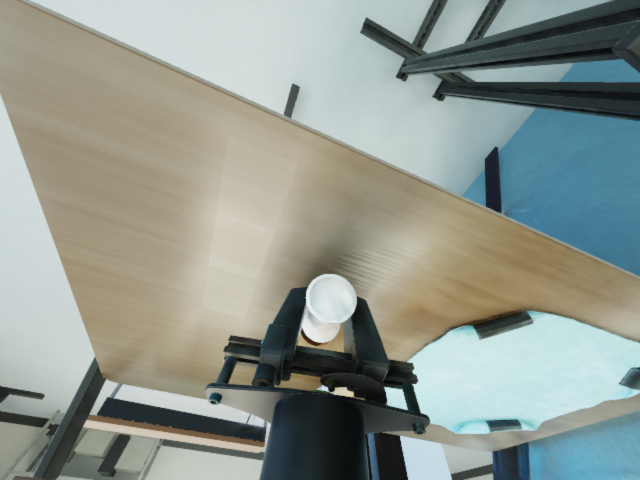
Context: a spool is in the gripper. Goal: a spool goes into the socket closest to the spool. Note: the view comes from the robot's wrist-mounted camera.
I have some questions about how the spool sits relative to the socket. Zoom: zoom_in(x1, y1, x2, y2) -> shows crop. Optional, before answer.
zoom_in(270, 270, 370, 370)
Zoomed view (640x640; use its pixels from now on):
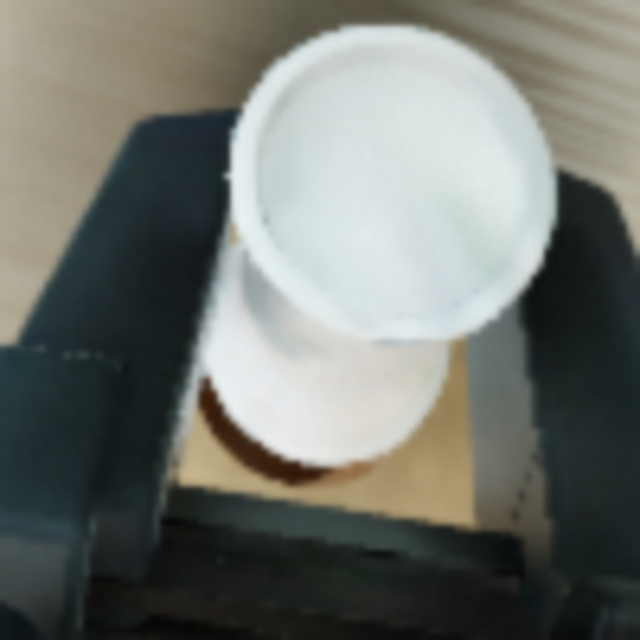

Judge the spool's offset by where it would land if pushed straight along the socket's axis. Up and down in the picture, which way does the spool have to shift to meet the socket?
Down

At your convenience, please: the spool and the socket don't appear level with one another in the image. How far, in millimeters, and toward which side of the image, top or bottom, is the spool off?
Toward the top, 1.8 mm

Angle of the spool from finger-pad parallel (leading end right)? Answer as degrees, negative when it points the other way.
0

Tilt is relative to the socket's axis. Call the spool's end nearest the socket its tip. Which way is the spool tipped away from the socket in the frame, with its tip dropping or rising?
dropping

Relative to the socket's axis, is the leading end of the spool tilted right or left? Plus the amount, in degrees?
right, 3 degrees

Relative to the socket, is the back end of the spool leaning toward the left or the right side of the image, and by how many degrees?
Toward the left side, 3 degrees

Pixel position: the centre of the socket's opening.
[311, 351]

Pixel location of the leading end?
[326, 331]

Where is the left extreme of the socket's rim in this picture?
[188, 349]

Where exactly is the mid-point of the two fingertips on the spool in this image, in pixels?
[359, 225]

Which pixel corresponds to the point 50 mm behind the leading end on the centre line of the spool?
[391, 180]

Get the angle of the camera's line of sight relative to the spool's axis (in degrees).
16 degrees

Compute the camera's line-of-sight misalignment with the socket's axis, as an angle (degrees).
10 degrees

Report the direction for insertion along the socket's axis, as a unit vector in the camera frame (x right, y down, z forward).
[-0.17, 0.42, 0.89]

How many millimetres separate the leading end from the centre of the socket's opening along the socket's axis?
Can't tell exactly when looking along the axis: roughly 0 to 18 mm. A side view would help.

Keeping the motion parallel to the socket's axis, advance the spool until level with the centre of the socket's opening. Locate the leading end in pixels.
[319, 335]
